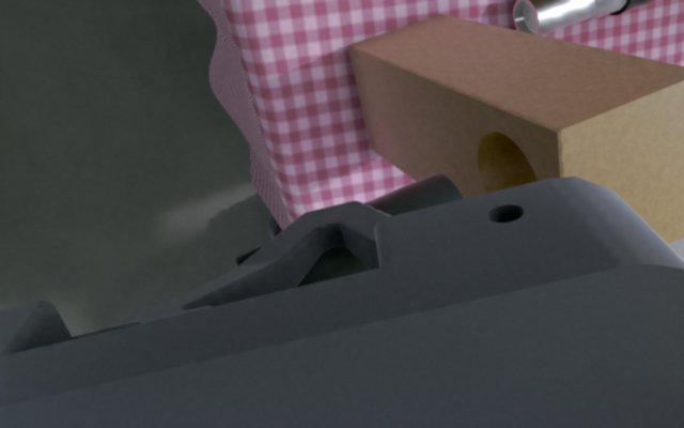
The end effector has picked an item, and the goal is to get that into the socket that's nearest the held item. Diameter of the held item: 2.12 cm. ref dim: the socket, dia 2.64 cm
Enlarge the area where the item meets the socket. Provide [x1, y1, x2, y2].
[260, 60, 620, 420]
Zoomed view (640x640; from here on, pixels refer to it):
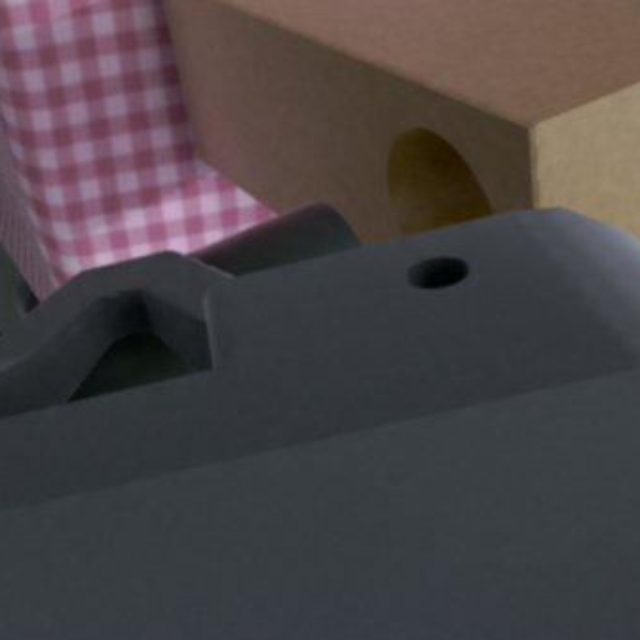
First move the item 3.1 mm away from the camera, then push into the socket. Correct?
No. That move goes the wrong way. Shift the item 3.1 mm towards the camera. Then slide it straight in.
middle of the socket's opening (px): (440, 216)
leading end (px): (340, 271)
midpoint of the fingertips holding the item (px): (150, 342)
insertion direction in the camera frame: [0.90, -0.36, 0.23]
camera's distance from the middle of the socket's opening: 16.0 cm
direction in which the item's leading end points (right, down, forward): [0.90, -0.38, 0.23]
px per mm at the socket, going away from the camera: 3.5
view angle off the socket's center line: 62°
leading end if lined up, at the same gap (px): (343, 256)
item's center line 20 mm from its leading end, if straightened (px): (212, 324)
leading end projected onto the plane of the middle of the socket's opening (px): (435, 231)
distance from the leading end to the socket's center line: 3.5 mm
